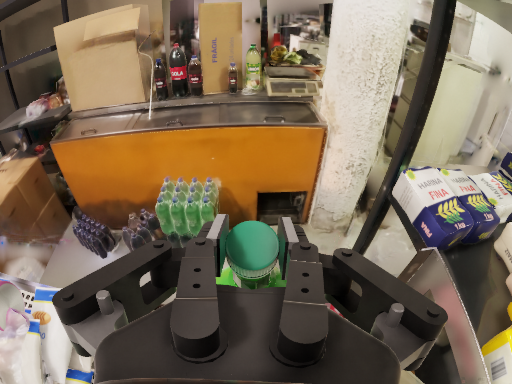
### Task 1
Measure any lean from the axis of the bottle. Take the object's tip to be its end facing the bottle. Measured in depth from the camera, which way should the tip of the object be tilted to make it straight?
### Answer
Toward the camera
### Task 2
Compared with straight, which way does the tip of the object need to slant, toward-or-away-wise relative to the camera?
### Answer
Toward the camera
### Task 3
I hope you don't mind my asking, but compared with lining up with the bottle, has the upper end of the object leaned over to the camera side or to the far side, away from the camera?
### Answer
Camera side
